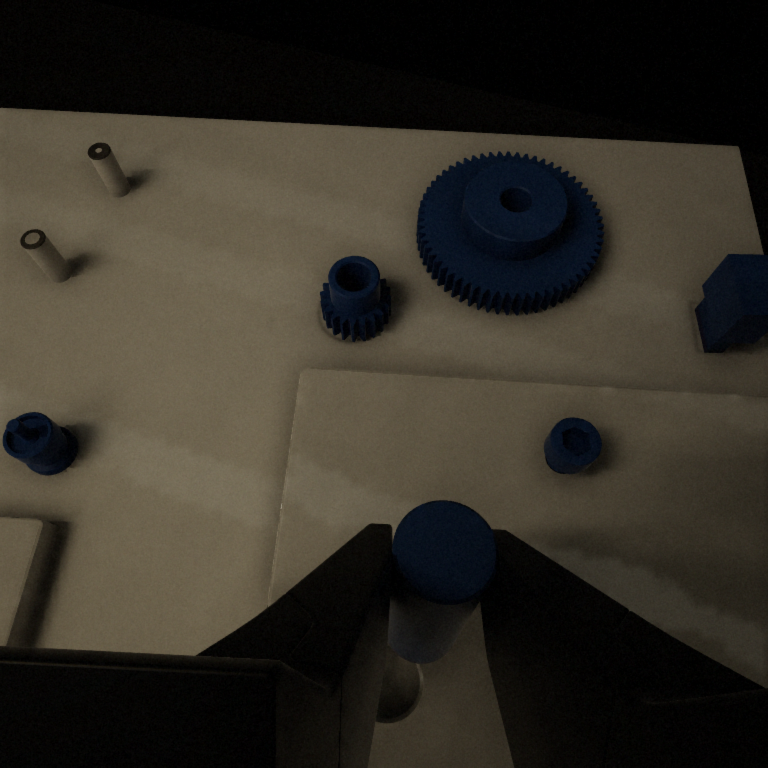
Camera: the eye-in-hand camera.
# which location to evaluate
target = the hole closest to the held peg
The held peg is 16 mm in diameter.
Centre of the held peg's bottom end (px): [420, 624]
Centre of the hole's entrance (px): [387, 682]
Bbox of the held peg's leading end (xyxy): [383, 586, 457, 664]
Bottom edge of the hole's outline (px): [387, 723]
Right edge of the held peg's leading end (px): [457, 624]
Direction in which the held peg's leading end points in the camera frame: [-0.03, 0.55, 0.83]
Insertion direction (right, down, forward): [0.00, 0.42, 0.91]
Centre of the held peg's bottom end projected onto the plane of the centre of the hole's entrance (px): [416, 629]
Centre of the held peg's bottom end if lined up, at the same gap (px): [387, 683]

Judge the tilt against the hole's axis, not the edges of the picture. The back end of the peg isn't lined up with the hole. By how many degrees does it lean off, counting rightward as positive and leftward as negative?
+2°

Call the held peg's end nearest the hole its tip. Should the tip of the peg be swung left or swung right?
It should be swung right.

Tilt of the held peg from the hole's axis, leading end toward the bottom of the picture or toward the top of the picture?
Down

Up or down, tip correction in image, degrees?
Up 9°

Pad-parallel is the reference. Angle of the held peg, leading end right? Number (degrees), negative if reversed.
-1

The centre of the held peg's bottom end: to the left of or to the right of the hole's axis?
Right

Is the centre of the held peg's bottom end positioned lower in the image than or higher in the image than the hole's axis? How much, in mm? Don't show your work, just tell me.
12 mm higher

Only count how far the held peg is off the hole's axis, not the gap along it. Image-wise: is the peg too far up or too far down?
Too far up
